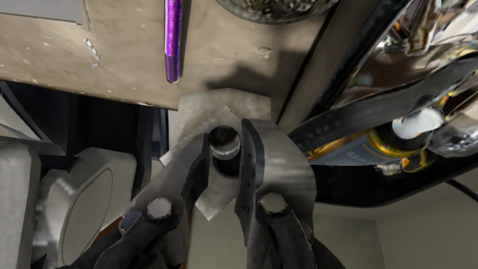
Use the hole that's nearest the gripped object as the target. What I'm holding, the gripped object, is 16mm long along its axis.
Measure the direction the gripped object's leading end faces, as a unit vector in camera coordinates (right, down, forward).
[-0.03, 0.28, 0.96]

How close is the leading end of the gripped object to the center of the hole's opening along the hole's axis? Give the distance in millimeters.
Hard to tell when looking along the axis: about 10 to 27 mm. A side view would settle it.

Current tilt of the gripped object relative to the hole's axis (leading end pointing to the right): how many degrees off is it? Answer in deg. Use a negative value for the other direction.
-1

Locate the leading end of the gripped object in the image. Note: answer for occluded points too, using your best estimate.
[224, 147]

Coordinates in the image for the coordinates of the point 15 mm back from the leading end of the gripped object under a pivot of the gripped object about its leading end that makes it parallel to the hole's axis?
[223, 141]

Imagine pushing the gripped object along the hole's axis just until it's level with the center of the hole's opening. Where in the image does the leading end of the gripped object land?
[226, 152]

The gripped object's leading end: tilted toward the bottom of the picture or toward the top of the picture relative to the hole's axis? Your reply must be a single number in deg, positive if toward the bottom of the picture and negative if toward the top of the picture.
3

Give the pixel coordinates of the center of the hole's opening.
[232, 160]

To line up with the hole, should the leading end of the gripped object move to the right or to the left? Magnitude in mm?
right, 3.3 mm

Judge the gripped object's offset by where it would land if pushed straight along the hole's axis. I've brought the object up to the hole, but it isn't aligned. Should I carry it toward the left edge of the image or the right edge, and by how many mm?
The right edge, 3.3 mm

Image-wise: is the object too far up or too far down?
Too far up

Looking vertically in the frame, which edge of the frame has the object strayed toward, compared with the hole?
The top edge
